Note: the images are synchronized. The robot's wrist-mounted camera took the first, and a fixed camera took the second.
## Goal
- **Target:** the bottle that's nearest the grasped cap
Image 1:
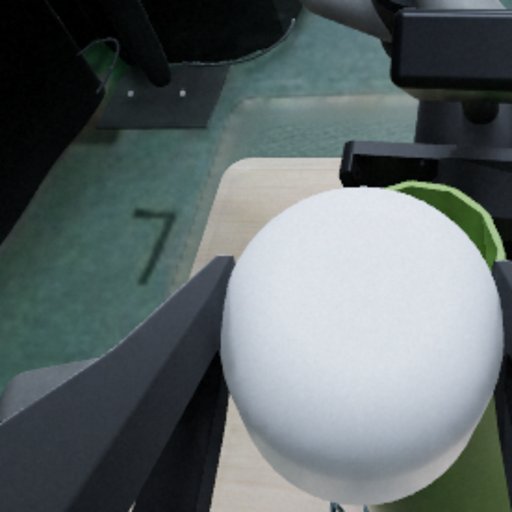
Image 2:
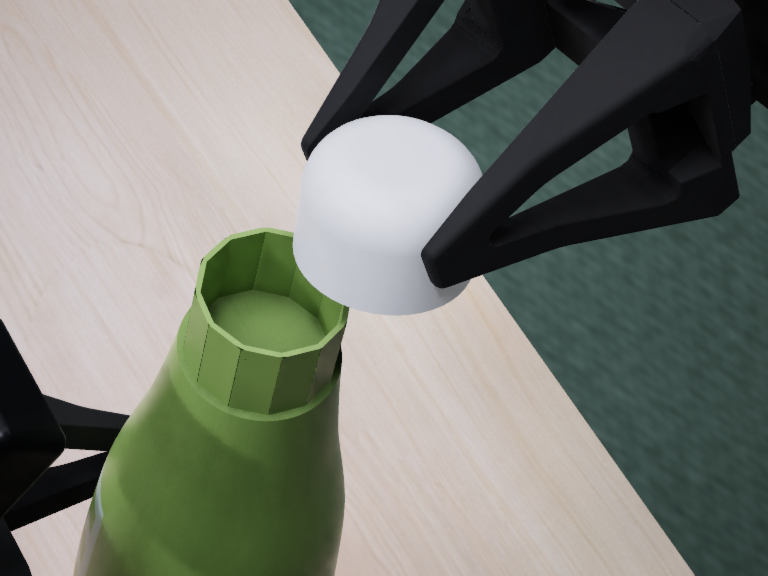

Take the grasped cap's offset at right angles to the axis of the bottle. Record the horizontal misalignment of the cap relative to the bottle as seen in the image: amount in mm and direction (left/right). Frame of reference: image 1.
15.2 mm left
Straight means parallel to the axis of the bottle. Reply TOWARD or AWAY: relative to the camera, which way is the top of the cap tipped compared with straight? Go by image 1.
TOWARD
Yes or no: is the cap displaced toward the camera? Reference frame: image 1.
Yes
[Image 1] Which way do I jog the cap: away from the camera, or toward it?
away
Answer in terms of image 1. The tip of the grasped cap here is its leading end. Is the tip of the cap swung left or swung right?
It's swung left.
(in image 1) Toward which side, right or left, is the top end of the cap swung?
right
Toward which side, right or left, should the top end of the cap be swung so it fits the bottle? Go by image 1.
left
